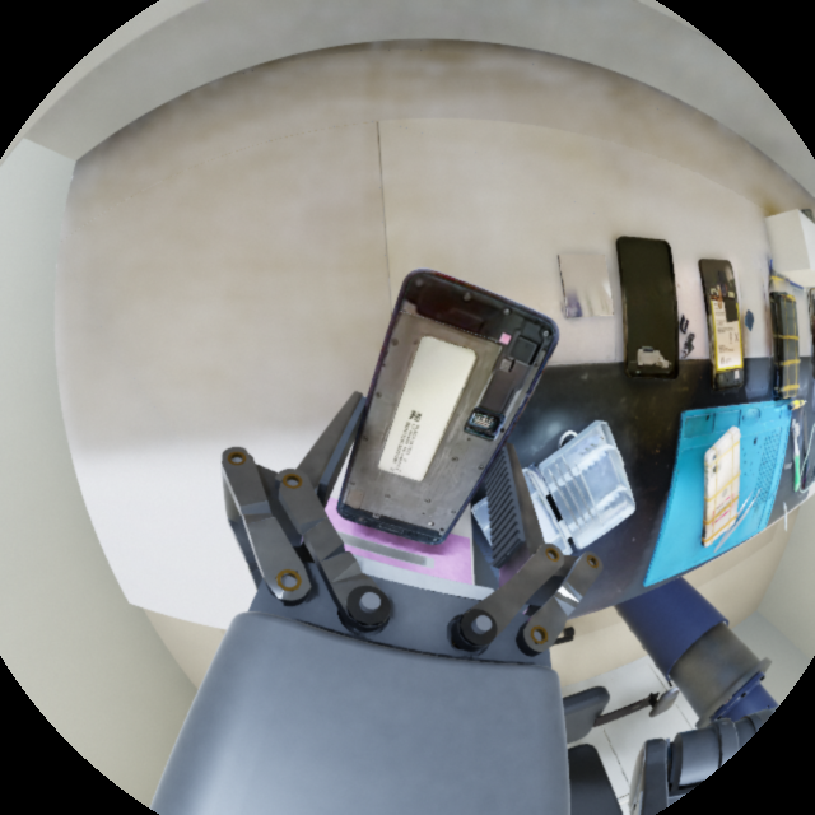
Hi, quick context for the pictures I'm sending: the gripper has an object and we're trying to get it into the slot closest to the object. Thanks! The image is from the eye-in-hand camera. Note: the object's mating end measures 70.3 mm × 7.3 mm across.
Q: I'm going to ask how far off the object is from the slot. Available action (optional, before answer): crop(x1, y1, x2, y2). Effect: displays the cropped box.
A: crop(170, 150, 660, 640)
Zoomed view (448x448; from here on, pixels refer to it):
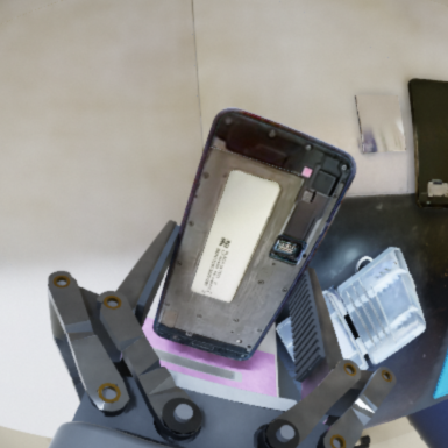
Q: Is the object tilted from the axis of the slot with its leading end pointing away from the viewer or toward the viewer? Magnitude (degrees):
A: Away, 1°
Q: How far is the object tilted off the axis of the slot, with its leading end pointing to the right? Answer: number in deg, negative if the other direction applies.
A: 0
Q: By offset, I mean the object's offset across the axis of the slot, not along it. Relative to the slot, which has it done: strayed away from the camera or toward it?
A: toward
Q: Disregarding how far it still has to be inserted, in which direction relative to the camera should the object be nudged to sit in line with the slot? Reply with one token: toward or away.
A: away
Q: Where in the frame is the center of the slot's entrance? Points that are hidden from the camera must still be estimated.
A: (190, 364)
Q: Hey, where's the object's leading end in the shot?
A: (200, 346)
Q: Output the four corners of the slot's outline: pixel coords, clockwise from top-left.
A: (146, 345), (235, 372), (234, 380), (143, 353)
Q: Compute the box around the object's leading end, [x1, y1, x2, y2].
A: [155, 329, 242, 362]
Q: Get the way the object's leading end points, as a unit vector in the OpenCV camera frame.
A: [-0.31, 0.83, 0.47]
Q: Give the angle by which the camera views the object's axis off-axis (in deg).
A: 41°
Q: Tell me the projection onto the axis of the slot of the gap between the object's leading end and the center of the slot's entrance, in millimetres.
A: 25.4 mm
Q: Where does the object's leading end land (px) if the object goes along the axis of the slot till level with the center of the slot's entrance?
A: (190, 366)
